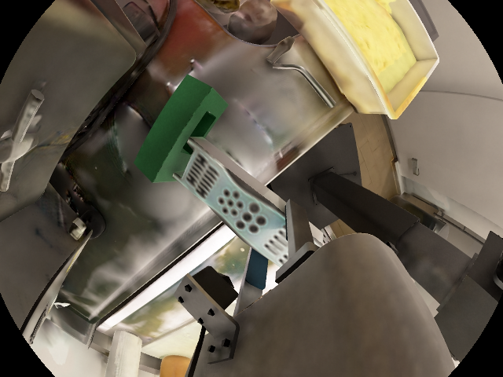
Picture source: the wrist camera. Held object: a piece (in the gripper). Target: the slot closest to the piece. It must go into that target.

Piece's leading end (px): (186, 156)
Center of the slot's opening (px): (198, 133)
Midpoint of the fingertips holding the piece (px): (275, 230)
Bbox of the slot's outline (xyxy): [179, 110, 216, 154]
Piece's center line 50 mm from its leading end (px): (217, 183)
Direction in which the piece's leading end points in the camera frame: [-0.77, -0.62, 0.13]
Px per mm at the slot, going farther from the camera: 0.4
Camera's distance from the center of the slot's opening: 22.2 cm
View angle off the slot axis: 60°
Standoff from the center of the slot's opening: 5.4 mm
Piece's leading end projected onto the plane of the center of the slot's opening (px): (183, 154)
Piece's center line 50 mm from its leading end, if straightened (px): (218, 182)
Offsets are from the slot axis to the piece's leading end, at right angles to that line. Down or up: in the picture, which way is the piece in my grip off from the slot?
down
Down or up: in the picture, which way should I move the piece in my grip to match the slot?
up
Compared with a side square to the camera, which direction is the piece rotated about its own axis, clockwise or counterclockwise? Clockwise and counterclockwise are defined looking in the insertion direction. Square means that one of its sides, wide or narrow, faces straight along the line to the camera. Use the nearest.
Counterclockwise
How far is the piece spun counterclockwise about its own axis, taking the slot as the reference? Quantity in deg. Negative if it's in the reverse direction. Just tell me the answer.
+15
